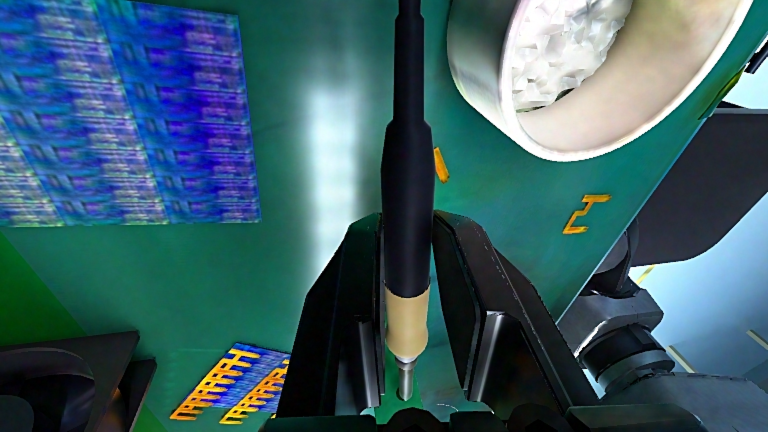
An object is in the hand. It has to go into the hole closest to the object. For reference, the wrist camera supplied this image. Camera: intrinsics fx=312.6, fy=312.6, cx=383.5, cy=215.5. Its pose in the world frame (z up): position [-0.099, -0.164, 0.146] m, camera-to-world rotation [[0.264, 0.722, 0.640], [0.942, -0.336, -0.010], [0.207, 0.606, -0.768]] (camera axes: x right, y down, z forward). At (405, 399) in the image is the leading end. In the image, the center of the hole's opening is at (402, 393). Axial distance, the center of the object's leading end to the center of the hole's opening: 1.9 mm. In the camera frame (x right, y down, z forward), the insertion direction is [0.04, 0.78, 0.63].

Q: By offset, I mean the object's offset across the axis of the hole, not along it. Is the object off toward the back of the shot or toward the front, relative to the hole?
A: Toward the front

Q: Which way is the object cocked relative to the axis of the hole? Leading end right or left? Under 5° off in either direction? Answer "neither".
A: neither

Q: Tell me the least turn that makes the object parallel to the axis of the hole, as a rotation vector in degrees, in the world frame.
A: [0, -2, 0]

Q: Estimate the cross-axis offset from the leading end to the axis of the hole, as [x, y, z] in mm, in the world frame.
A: [-0.1, -0.6, -4.9]

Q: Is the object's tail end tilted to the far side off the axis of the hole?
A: No

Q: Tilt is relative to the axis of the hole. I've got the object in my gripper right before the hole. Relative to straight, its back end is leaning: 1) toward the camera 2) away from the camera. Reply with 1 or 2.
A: 1
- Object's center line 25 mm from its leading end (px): (405, 383)
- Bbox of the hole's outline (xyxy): [396, 386, 409, 400]
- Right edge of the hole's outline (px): (409, 393)
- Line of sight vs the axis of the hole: 22°
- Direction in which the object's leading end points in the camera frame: [0.04, 0.76, 0.65]
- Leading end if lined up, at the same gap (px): (402, 391)
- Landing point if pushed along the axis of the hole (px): (405, 401)
